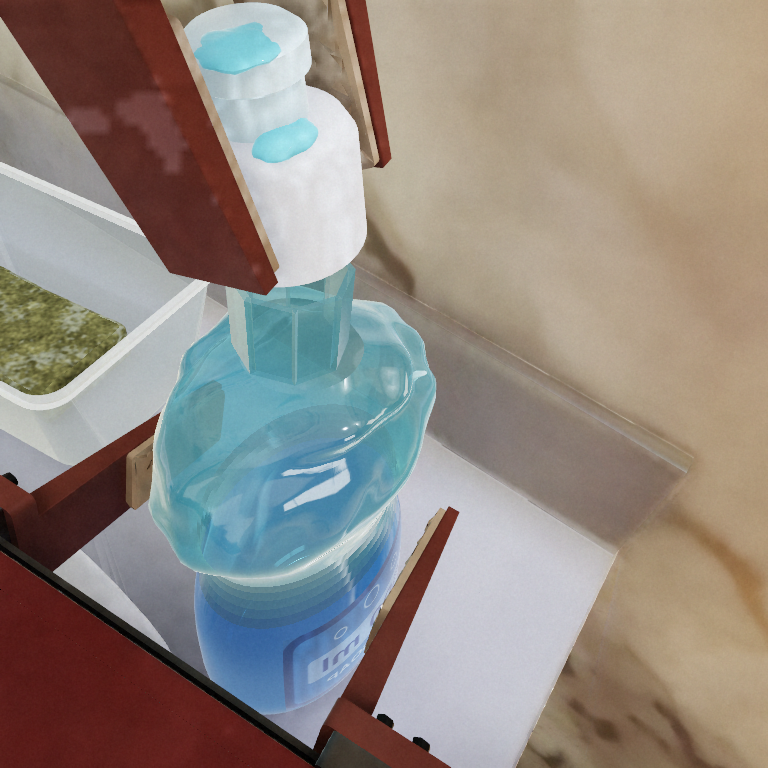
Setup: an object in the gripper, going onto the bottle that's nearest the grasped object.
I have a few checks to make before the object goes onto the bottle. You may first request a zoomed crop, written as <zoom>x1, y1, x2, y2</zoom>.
<zoom>100, 0, 530, 430</zoom>
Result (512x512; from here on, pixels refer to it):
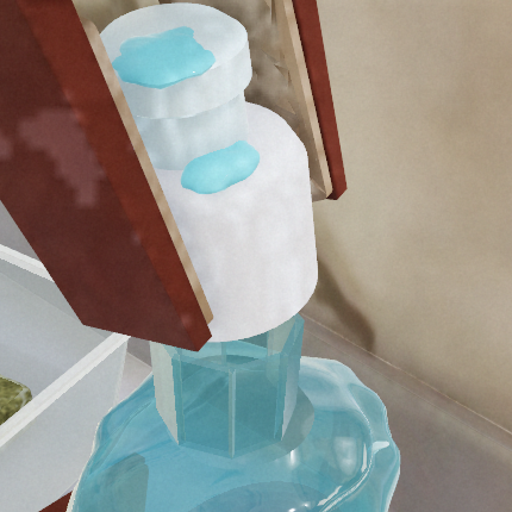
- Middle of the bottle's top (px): [227, 320]
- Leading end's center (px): [225, 277]
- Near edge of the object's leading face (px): [226, 341]
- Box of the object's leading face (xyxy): [133, 221, 318, 342]
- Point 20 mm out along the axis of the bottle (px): [227, 210]
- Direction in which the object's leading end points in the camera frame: [0.04, 0.60, 0.80]
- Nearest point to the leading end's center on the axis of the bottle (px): [227, 300]
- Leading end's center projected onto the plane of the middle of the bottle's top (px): [225, 297]
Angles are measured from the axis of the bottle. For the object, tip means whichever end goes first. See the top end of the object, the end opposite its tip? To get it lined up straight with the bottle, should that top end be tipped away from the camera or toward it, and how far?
Away from the camera, 3 degrees.
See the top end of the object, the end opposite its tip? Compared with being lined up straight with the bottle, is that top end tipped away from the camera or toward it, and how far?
Toward the camera, 3 degrees.
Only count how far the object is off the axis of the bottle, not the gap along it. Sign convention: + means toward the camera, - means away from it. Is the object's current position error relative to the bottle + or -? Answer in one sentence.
The error is -.
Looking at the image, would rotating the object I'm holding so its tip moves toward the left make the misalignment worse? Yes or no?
No
